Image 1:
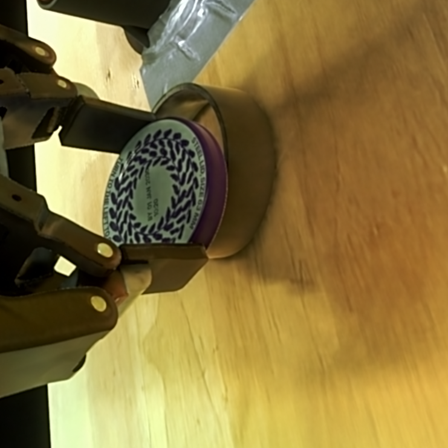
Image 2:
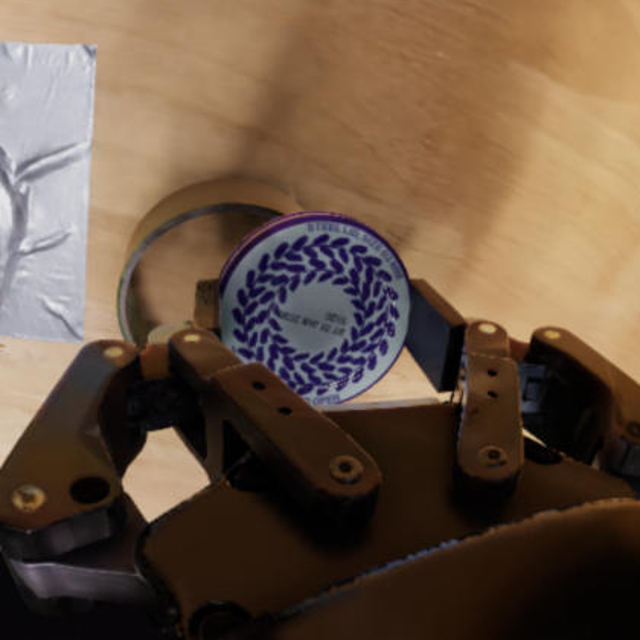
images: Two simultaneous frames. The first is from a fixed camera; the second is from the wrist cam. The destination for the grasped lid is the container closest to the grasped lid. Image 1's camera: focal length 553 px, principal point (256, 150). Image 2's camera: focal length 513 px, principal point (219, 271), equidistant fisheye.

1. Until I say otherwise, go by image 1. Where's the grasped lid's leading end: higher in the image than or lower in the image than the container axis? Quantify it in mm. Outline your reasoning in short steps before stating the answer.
Leading end at (168, 199), container at (176, 171)
Gap along the axis ≈ 18.3 mm
Pushed straight in, it lands at (205, 200)
Its miss has a component of 27.3 px toward the bottom of the picture
Scale that way ≈ 2.25 px/mm
Offset = 27.3 / 2.25 = 12.1 mm
Final answer: 12.1 mm lower
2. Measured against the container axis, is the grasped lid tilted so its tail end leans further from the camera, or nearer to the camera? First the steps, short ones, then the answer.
If it were straight, the grasped lid would be seen about 59° from end-on
It's seen about 51° from end-on
Its tail end leans 59 - 51 = 8° nearer to the camera, so its leading end points further from the camera
Final answer: Nearer
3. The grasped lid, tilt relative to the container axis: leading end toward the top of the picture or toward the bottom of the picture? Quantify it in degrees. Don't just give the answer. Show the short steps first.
Leading end at (168, 199)
10 mm back along its center line: (148, 194)
If it were straight, that would be at (146, 198)
The difference has a component of 4.1 px toward the top of the picture
At about 2.55 px/mm, that's 4.1 / 2.55 = 1.6 mm
Its tail end leans asin(1.6 / 10) = 9° that way, so its leading end points toward the bottom of the picture
Final answer: 9° down
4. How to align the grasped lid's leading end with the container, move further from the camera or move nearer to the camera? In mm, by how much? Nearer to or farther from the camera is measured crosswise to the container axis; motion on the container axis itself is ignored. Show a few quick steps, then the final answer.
Image 1: leading end at (168, 199), container at (176, 171)
Image 2: leading end at (312, 310), container at (229, 311)
Let g be the gap along the axis, d the offset away from image 1's camera, and s the offset downward in image 1
s ≈ 12.1 mm
In image 1 it looks 2.1 mm out along the axis: 0.85 g + 0.52 d - 0.01 s = 2.1
In image 2 it looks 27.3 mm across the axis (right is positive): -0.75 d + 0.67 s = 27.3
Solving: g = 18.3 mm, d = -25.6 mm
Final answer: 25.6 mm further
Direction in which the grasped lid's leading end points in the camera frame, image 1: [0.64, 0.26, 0.72]
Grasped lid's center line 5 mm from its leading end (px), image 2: (315, 315)
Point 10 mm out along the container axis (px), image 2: (230, 326)
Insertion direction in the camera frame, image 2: [-0.04, -0.45, 0.89]
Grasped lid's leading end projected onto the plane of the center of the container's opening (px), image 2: (302, 284)
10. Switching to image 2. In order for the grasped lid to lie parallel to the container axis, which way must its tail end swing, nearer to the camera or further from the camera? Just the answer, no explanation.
Further
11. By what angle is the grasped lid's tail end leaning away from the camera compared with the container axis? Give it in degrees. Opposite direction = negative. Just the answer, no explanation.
-12
